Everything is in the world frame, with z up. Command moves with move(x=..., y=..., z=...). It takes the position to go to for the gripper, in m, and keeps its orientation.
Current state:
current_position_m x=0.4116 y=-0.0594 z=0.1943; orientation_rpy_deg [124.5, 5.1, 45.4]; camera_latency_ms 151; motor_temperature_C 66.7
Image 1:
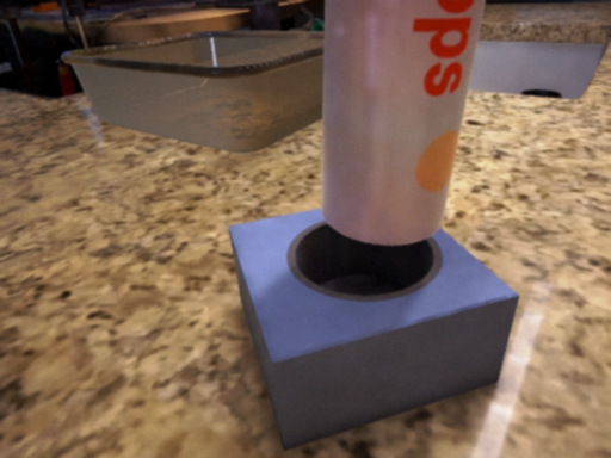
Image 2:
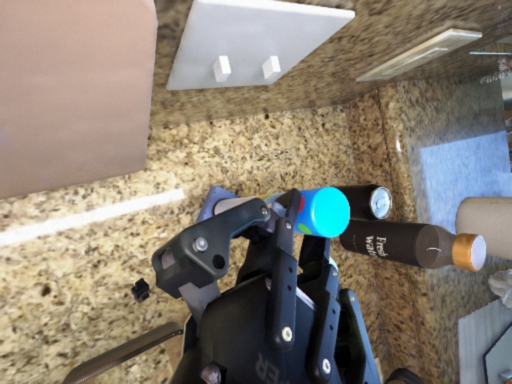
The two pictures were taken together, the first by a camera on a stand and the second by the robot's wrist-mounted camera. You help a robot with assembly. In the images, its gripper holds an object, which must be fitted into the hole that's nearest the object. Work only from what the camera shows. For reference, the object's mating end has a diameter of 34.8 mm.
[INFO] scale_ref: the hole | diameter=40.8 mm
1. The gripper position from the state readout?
x=0.4116 y=-0.0594 z=0.1943
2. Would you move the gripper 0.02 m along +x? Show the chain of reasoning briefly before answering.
Now at x=0.4116 y=-0.0594 z=0.1943
Move by x=0.0200 y=0.0000 z=0.0000
x: 0.4116 + 0.0200 = 0.4316
y: -0.0594 + 0.0000 = -0.0594
z: 0.1943 + 0.0000 = 0.1943
Answer: move(x=0.4316, y=-0.0594, z=0.1943)
